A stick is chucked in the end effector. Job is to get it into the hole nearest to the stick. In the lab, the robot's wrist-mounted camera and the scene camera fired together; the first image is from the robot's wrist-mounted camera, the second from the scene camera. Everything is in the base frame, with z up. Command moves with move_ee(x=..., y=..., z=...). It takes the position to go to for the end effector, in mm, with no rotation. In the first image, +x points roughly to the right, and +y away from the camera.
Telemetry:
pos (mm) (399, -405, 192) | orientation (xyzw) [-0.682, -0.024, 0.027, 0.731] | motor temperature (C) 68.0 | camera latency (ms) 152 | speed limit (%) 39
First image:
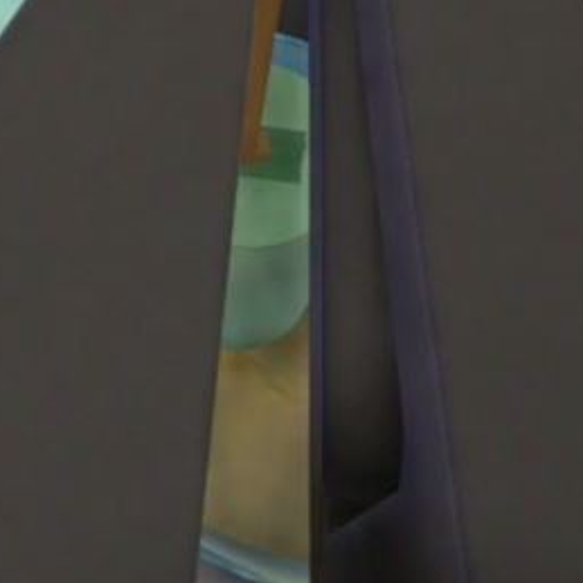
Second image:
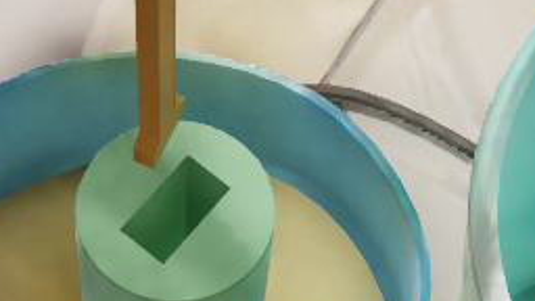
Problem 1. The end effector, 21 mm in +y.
move_ee(x=399, y=-384, z=192)
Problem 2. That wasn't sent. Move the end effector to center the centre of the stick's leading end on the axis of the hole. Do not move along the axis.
move_ee(x=402, y=-400, z=192)
